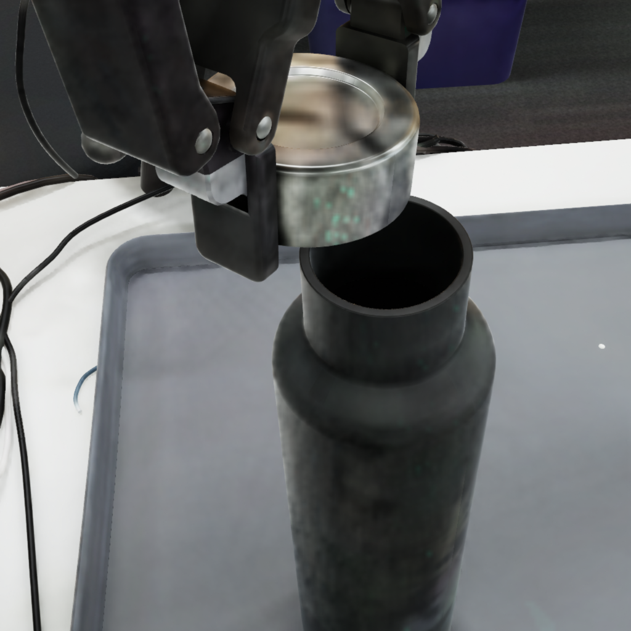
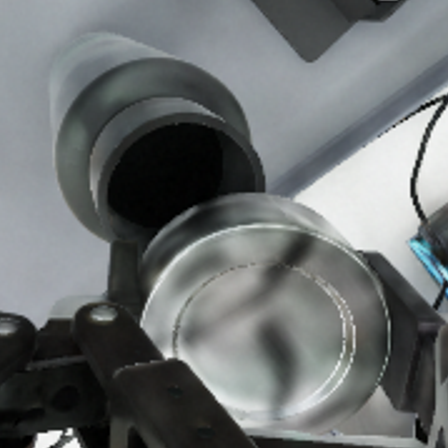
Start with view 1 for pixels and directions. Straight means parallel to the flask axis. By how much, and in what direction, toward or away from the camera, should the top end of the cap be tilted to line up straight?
7° toward the camera

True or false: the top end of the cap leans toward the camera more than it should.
False

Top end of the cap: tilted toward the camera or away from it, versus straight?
Away

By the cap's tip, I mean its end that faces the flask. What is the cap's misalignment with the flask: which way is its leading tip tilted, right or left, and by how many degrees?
Left, 4 degrees

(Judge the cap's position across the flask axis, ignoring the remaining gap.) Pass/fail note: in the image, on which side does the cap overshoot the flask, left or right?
Left

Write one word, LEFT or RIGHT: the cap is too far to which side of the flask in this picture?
LEFT

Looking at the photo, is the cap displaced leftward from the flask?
Yes

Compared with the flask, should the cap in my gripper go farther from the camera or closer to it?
It should go closer to the camera.
